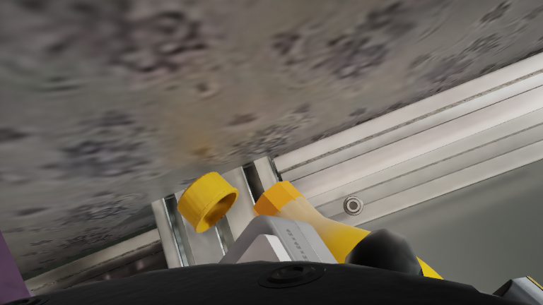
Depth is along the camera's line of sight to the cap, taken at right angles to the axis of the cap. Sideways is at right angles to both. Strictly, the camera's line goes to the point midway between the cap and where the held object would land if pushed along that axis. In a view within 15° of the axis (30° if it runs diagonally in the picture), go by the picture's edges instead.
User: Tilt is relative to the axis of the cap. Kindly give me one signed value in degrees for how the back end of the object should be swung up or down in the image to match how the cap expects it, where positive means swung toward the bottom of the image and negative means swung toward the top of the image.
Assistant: -5°

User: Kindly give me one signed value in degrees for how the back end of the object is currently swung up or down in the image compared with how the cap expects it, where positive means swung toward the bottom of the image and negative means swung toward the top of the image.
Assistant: +5°

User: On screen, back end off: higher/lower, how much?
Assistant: Lower, 5°

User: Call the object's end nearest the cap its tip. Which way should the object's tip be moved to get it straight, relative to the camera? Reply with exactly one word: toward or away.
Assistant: toward

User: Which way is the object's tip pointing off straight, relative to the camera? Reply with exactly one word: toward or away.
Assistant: away

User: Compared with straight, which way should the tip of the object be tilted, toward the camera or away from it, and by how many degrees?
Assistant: Toward the camera, 9°

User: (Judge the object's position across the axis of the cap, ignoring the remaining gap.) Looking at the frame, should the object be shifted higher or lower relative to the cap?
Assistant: Lower

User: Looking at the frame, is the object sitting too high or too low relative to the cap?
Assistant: Too high
